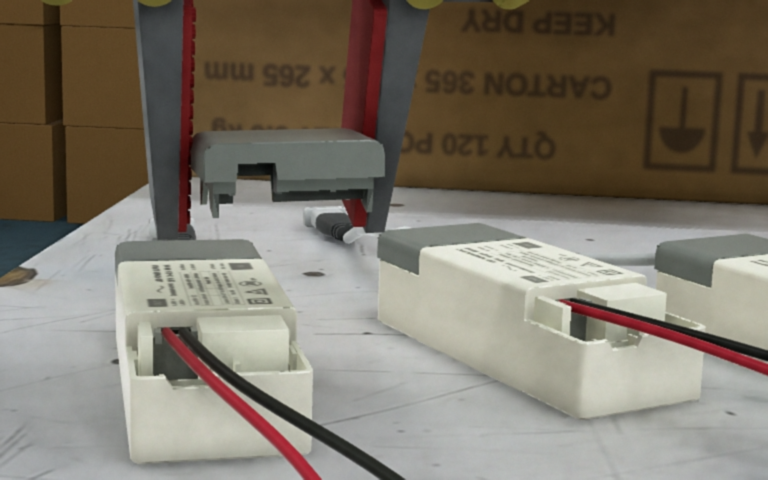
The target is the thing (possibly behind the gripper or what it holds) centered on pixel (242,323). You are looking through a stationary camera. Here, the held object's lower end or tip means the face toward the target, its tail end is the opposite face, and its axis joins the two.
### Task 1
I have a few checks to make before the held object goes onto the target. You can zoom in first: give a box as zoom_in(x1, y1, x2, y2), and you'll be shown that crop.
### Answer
zoom_in(140, 120, 440, 420)
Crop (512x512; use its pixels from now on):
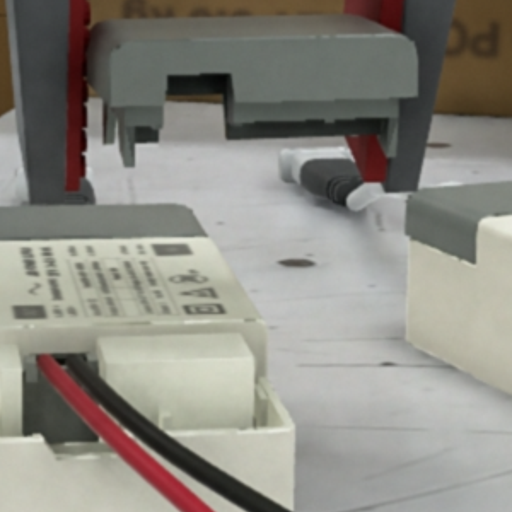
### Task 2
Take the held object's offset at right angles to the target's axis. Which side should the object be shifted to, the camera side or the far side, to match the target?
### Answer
The camera side, 1.5 mm.
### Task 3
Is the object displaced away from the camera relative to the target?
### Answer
Yes
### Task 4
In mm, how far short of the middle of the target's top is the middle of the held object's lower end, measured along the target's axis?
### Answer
26.3 mm
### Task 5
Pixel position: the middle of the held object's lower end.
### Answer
(246, 153)
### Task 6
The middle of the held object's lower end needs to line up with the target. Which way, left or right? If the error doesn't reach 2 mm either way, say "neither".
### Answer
Left
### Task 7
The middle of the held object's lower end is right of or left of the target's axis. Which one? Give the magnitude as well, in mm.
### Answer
Right, 9.3 mm
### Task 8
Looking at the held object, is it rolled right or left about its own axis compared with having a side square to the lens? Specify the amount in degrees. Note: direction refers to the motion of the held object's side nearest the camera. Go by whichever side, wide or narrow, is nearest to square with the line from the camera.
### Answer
Right, 11°
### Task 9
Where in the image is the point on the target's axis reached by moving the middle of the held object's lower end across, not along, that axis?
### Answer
(176, 154)
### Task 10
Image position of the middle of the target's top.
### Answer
(175, 346)
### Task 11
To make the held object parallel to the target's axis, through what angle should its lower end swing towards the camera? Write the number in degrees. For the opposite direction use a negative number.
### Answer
-1
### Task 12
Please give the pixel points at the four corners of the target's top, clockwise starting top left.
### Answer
(96, 337), (241, 332), (256, 356), (106, 362)
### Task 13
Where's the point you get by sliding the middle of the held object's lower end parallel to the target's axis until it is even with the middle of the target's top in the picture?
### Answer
(244, 344)
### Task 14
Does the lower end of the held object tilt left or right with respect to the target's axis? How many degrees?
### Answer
Right, 1°
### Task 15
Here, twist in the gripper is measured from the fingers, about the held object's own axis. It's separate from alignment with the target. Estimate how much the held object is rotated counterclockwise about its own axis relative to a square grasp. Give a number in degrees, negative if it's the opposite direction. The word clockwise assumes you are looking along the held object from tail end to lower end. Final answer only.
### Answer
0
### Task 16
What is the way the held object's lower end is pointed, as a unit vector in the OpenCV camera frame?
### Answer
[-0.01, 0.98, 0.19]
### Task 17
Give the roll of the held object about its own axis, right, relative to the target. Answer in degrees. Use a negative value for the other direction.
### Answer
1
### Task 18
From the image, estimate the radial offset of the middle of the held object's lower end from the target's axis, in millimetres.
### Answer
9.4 mm
